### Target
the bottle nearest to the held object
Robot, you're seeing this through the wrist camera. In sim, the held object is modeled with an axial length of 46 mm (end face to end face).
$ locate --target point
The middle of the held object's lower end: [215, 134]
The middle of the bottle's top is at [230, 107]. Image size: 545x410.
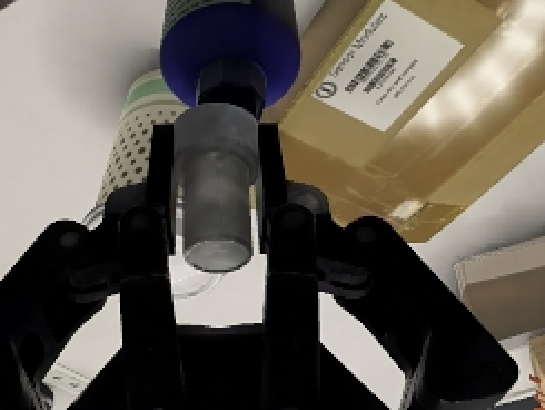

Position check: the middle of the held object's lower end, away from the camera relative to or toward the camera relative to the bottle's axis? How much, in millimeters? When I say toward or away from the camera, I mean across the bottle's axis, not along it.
away, 2.5 mm
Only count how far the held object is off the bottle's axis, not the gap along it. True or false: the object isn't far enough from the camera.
False
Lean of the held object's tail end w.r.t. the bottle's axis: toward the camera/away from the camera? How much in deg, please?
0°
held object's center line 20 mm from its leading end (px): [216, 183]
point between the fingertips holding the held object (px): [215, 143]
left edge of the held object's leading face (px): [170, 135]
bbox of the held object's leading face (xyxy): [170, 101, 260, 163]
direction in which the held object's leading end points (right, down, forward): [-0.10, -0.76, 0.64]
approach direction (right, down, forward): [-0.09, -0.76, 0.64]
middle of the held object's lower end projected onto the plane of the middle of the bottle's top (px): [215, 113]
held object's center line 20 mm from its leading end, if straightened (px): [215, 183]
